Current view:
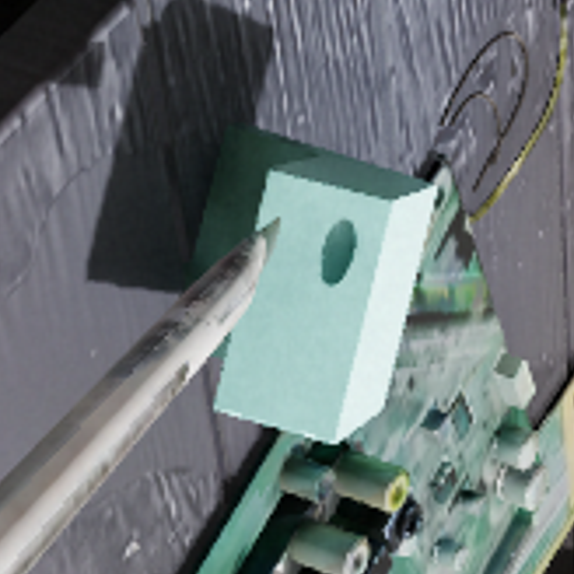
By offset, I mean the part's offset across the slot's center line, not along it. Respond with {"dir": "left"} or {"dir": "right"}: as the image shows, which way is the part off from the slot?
{"dir": "left"}

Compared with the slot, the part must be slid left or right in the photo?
Right

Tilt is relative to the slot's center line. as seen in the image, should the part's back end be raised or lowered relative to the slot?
it should be raised.

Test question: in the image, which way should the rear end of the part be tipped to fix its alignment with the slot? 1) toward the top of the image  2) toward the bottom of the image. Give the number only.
1

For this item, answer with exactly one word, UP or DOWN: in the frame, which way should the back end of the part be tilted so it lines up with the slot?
UP

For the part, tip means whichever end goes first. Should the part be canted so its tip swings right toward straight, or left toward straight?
Right

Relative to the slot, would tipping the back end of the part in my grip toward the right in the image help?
No

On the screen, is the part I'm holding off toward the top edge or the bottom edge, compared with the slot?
top
